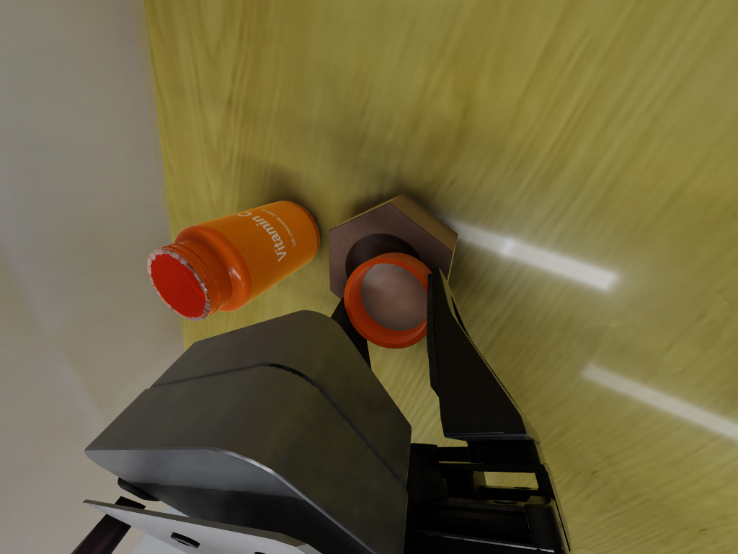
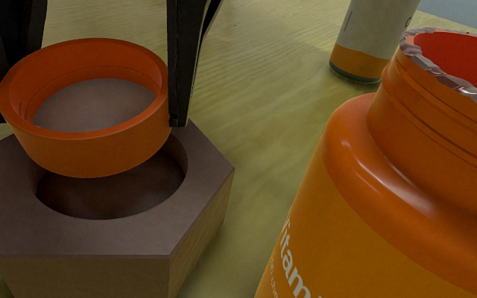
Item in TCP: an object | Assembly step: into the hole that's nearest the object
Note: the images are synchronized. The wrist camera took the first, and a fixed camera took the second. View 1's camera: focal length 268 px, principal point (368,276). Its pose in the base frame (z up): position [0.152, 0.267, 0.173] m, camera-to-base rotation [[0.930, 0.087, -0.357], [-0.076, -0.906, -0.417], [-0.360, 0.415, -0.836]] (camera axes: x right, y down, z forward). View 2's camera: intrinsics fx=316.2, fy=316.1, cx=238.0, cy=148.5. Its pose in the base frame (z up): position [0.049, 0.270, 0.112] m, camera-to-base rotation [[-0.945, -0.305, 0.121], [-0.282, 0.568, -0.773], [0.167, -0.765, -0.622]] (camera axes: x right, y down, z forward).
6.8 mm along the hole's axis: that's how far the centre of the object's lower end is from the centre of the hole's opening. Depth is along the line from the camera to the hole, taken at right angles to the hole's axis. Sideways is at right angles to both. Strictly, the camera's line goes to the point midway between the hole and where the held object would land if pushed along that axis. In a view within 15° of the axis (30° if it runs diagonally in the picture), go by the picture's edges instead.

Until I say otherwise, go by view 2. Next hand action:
Tilt the object's rear end 7 degrees to the right and 9 degrees away from the viewer, pivoting on its leading end. Shift the object 2 mm to the right and 13 mm toward the viewer. Then guide it straight in.
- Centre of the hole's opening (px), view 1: (383,274)
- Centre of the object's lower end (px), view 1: (396,294)
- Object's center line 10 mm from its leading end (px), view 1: (391,299)
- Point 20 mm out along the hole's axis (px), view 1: (371,289)
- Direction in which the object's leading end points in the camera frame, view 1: [0.37, -0.24, 0.90]
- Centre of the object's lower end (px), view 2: (102,122)
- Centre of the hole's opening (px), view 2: (113,160)
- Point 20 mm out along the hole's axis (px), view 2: (108,111)
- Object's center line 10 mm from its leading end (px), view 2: (95,101)
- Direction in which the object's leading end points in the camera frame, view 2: [-0.11, 0.64, 0.76]
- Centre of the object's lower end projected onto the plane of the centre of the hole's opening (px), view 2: (104,137)
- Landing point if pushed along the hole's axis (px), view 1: (399,289)
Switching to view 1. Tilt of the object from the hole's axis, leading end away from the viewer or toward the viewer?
Away
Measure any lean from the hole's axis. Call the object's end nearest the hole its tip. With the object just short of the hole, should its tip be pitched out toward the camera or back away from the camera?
Out toward the camera
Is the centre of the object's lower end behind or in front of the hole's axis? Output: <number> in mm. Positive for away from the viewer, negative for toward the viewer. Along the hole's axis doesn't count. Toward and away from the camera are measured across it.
2
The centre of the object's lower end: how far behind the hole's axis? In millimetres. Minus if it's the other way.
2
